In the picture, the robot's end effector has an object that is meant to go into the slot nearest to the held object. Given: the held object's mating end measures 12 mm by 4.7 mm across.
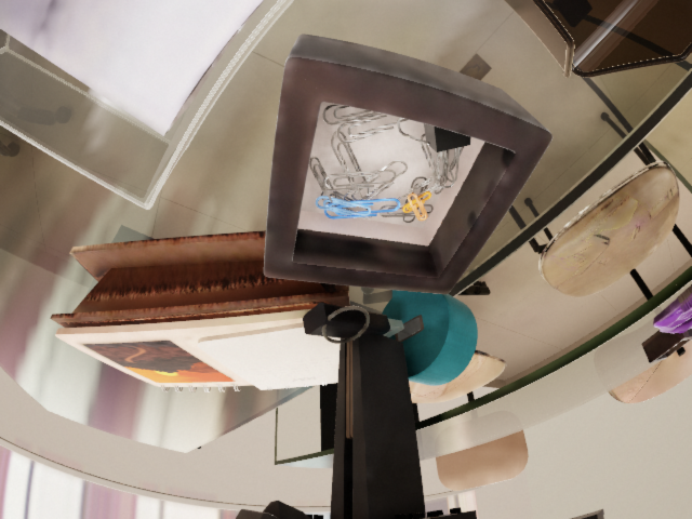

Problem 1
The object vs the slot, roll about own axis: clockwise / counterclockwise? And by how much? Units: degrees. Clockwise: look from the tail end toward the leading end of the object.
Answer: counterclockwise, 2°

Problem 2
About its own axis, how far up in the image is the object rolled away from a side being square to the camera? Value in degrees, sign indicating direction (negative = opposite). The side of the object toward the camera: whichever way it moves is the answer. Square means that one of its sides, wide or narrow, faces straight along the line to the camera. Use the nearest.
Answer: 31

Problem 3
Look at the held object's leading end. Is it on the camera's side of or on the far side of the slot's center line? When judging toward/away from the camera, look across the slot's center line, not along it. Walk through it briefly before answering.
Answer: Leading end at [393, 329], slot at [408, 329]
Gap along the axis ≈ 6.2 mm
Pushed straight in, it lands at [402, 333]
Its miss has a component of 4.2 px away from the camera
Scale that way ≈ 1.46 px/mm
Offset = 4.2 / 1.46 = 2.9 mm
=> far side

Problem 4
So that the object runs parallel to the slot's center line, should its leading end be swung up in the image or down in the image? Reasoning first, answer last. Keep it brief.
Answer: Leading end at [393, 329]
30 mm back along its center line: [347, 323]
If it were straight, that would be at [344, 310]
The difference has a component of 10.9 px down in the image
At about 2.42 px/mm, that's 10.9 / 2.42 = 4.5 mm
Its tail end leans asin(4.5 / 30) = 9° that way, so its leading end points up in the image
=> down

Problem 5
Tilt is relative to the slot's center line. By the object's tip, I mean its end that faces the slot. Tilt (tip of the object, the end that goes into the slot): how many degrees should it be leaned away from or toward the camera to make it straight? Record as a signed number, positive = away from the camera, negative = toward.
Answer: -9°
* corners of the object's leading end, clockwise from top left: [383, 330], [401, 319], [404, 328], [386, 339]
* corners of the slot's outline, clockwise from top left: [396, 329], [418, 316], [421, 329], [398, 341]
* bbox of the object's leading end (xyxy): [383, 319, 404, 339]
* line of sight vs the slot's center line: 45°
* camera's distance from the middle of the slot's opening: 15.7 cm
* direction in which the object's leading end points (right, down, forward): [0.73, 0.23, 0.64]
